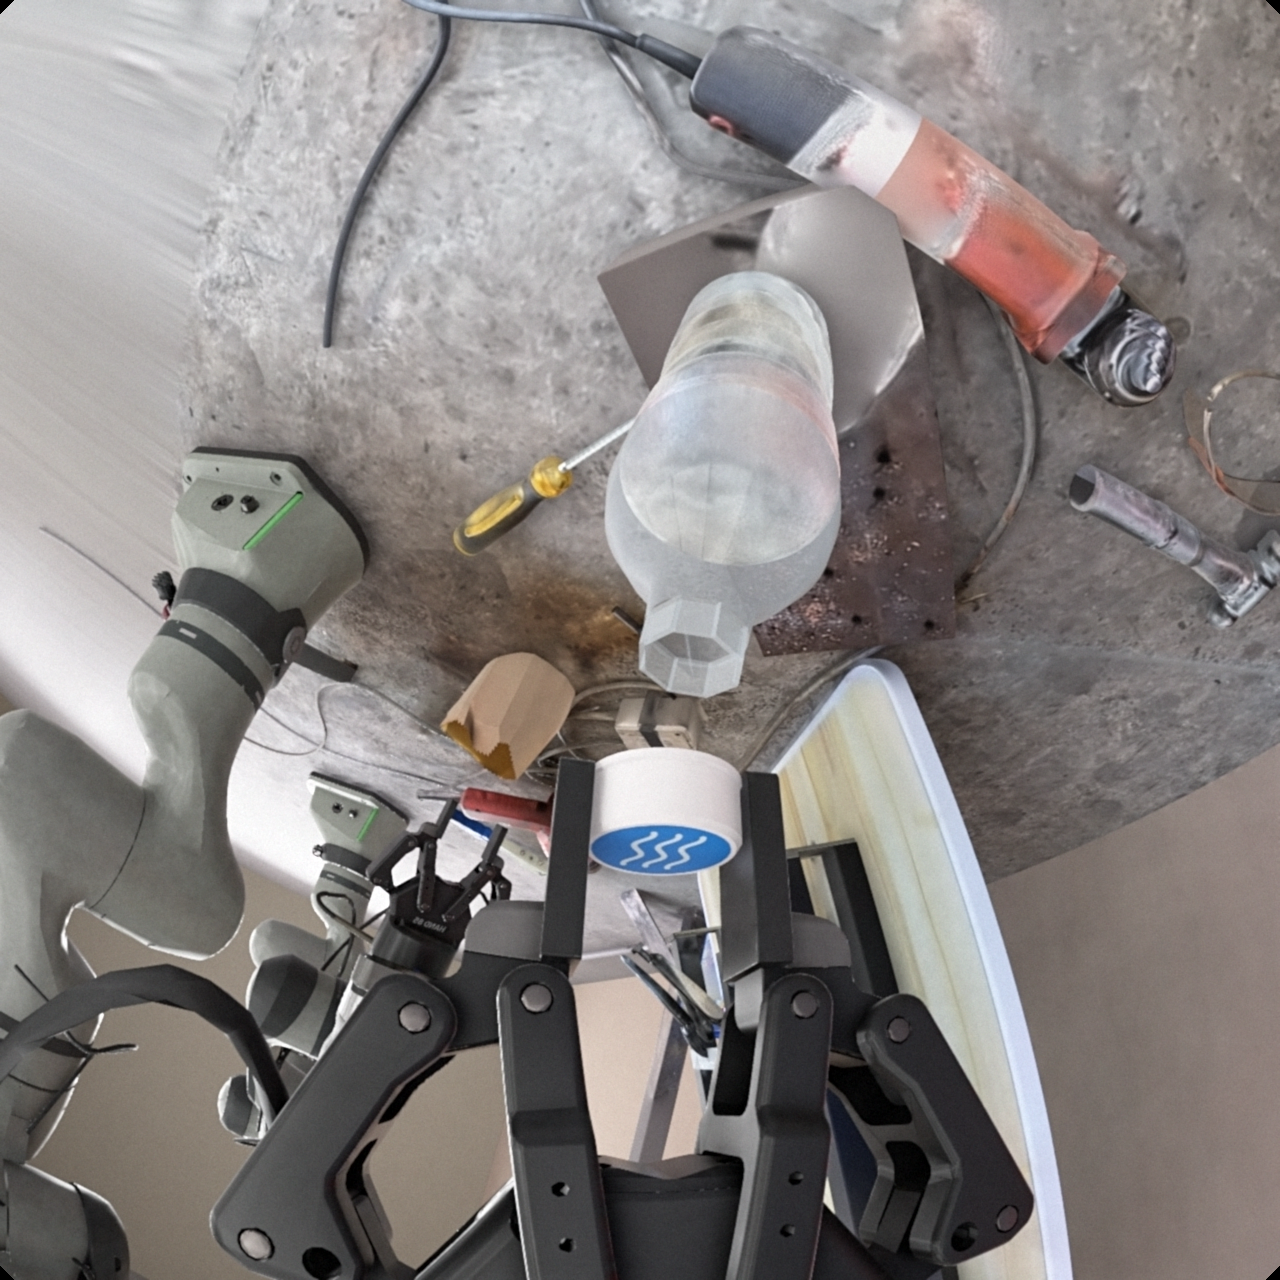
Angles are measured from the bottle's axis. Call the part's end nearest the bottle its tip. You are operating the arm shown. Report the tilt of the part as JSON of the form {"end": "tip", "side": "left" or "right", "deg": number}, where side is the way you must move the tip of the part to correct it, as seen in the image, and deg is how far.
{"end": "tip", "side": "right", "deg": 10.6}
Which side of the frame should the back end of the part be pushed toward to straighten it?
Left
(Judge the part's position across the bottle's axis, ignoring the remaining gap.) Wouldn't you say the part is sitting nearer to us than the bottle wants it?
Yes
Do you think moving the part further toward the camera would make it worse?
Yes
